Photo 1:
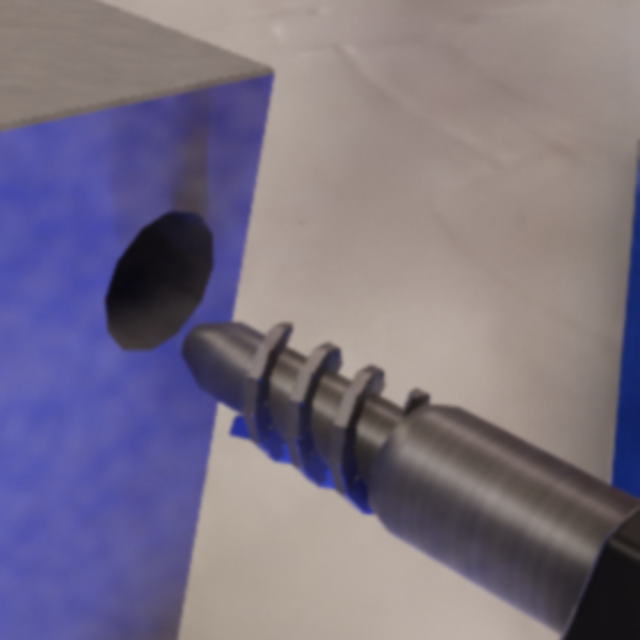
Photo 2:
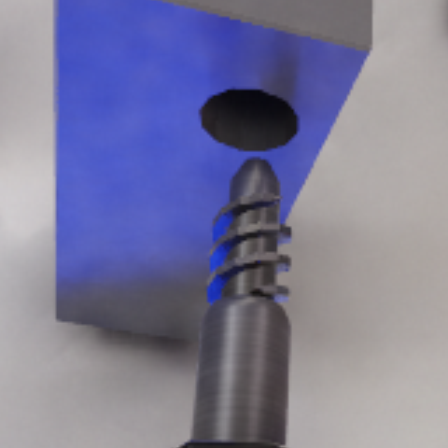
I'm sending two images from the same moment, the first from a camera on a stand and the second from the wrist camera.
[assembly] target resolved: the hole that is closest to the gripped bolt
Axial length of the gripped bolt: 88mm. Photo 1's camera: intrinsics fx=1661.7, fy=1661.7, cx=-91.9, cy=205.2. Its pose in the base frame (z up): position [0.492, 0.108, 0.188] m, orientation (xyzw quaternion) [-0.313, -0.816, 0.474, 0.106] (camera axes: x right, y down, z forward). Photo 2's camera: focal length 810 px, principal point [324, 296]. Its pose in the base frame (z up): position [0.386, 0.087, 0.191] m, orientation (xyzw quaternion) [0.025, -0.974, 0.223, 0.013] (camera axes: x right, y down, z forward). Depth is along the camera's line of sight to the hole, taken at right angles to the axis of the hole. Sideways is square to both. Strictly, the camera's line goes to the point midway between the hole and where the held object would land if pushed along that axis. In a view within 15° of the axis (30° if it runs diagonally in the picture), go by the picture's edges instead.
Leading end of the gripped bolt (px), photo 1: [194, 341]
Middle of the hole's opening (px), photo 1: [160, 282]
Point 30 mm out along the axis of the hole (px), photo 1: [408, 415]
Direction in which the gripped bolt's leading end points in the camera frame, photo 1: [-0.63, -0.36, 0.69]
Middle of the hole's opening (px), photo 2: [249, 121]
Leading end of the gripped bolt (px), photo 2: [256, 163]
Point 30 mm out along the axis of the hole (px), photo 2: [231, 297]
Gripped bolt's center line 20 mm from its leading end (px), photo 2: [249, 276]
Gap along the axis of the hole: 3.1 mm
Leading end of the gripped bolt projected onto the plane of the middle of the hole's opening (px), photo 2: [258, 147]
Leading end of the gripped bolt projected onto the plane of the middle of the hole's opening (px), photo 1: [171, 329]

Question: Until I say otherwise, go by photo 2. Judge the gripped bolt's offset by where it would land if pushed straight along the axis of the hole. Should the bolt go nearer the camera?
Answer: Yes

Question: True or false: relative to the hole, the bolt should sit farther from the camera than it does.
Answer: False

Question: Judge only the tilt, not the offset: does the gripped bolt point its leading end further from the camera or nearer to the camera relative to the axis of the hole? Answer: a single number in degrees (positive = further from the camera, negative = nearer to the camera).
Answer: -1

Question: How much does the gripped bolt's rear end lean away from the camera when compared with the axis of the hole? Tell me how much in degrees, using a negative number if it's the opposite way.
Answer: 1

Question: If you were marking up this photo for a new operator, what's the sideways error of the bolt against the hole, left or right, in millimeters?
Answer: Right, 1.8 mm

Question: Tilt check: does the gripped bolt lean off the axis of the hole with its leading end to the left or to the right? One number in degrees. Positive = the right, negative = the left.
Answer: -1
